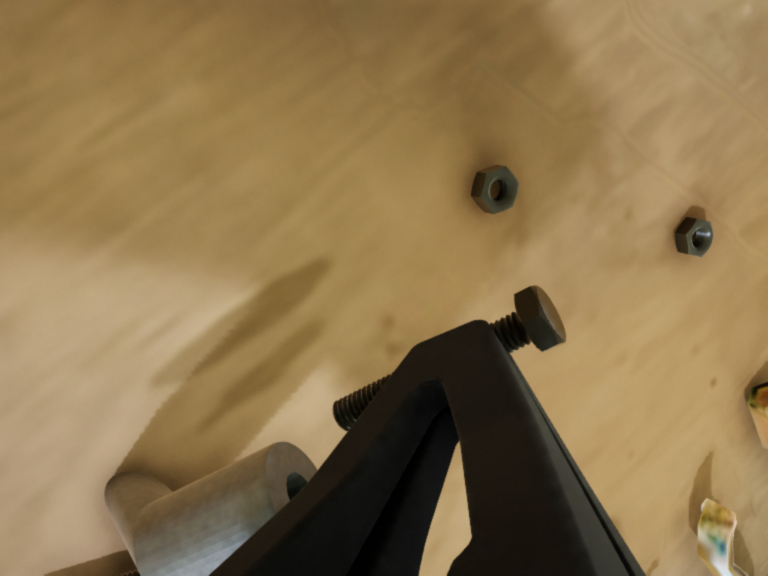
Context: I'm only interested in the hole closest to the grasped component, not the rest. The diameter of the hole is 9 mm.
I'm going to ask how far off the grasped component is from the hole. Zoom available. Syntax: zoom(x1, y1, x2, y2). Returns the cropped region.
zoom(190, 280, 450, 540)
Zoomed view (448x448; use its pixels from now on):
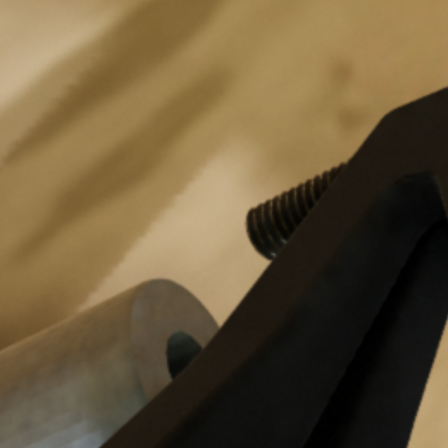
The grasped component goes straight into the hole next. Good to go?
Not yet. Tilt the grasped component's tail end 4° to the far side, pivoting on its leading end. Shift the grasped component 10 mm toward the bottom of the picture. Then push it straight in.
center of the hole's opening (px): (192, 373)
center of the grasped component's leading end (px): (260, 235)
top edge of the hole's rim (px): (174, 331)
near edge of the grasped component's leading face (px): (247, 240)
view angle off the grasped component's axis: 63°
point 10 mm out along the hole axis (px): (274, 335)
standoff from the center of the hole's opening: 13 mm
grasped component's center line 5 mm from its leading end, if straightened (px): (302, 215)
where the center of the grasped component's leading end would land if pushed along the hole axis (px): (155, 286)
